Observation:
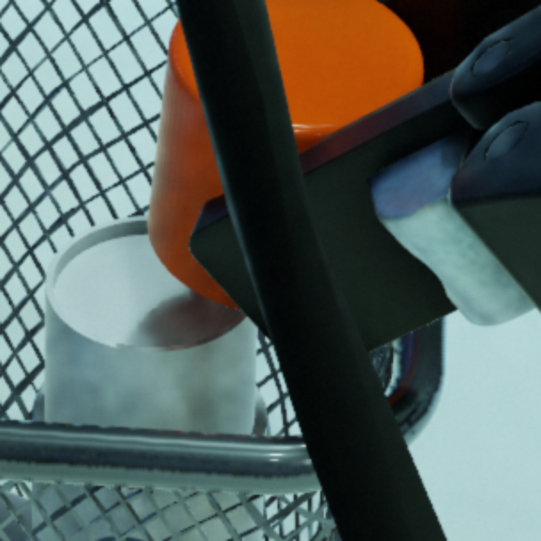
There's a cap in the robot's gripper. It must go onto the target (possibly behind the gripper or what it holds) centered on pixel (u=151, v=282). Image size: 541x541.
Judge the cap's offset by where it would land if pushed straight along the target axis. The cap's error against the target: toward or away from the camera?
Toward
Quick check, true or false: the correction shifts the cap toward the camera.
False
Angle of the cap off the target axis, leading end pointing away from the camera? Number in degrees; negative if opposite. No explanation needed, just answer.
1
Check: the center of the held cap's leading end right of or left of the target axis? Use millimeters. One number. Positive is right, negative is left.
13.0
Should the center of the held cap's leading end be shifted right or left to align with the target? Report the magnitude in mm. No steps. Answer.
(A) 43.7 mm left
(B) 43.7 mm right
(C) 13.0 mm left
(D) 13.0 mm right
C
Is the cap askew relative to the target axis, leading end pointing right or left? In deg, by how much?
4° left
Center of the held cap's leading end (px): (272, 233)
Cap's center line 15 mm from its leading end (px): (287, 125)
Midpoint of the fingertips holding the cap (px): (280, 206)
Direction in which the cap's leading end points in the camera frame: [-0.07, 0.73, 0.68]
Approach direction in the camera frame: [0.00, 0.75, 0.66]
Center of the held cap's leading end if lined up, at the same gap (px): (154, 189)
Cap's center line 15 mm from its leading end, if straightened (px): (278, 123)
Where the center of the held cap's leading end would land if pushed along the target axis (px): (268, 327)
